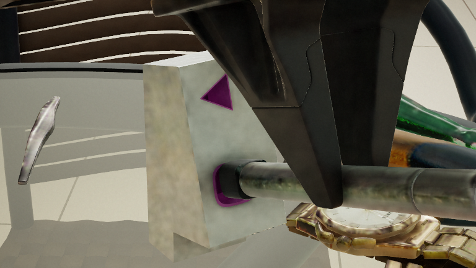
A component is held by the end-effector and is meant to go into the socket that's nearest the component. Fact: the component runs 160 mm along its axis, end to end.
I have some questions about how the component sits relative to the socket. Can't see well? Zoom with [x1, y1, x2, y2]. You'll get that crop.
[190, 110, 310, 230]
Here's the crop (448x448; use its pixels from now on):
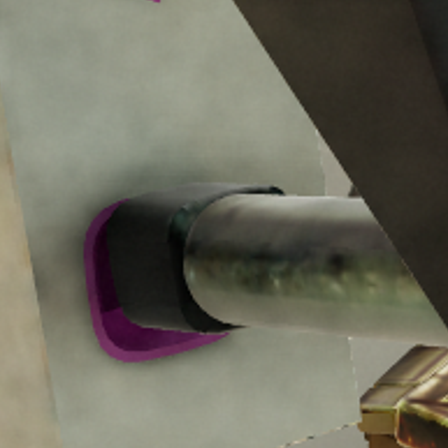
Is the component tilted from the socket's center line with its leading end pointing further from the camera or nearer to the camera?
Further
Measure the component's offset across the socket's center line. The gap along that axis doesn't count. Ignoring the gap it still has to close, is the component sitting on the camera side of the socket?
Yes
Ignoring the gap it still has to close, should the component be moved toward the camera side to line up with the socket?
No
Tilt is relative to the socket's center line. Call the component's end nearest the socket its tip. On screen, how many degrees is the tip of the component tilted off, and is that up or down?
6°, down
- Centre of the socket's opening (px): (166, 272)
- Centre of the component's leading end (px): (170, 254)
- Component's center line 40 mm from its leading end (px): (379, 269)
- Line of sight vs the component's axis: 28°
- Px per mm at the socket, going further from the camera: 8.6
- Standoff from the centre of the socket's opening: 1 mm
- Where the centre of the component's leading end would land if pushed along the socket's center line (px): (166, 253)
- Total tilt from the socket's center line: 6°
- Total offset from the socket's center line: 2 mm
